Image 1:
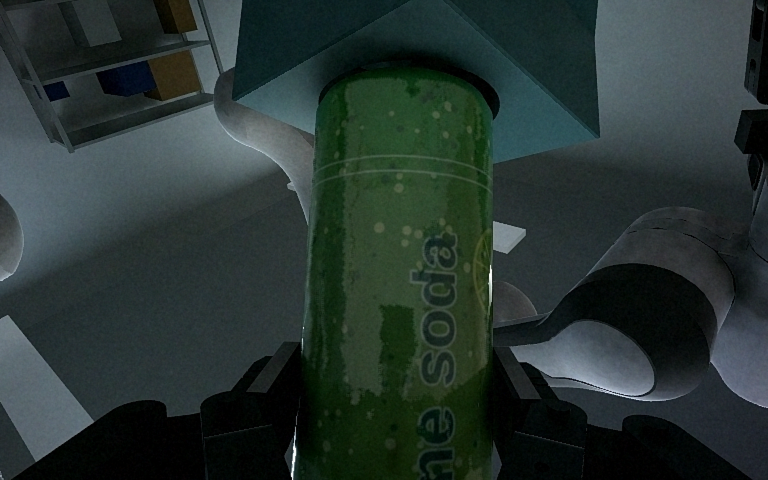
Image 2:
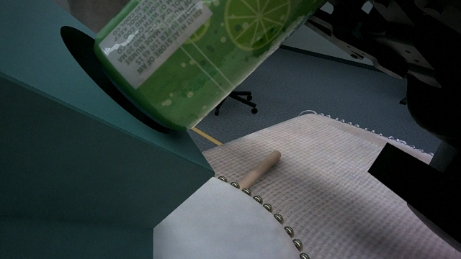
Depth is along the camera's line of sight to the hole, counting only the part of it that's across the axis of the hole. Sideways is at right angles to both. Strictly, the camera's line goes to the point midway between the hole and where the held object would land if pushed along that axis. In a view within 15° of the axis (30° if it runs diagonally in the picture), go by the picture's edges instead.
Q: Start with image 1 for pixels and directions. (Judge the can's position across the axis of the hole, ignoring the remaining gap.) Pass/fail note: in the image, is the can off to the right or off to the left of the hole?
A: Off to the left
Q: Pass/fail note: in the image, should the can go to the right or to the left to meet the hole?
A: To the right
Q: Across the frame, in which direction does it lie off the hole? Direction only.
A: left
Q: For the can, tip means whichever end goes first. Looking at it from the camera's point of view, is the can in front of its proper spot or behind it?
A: front
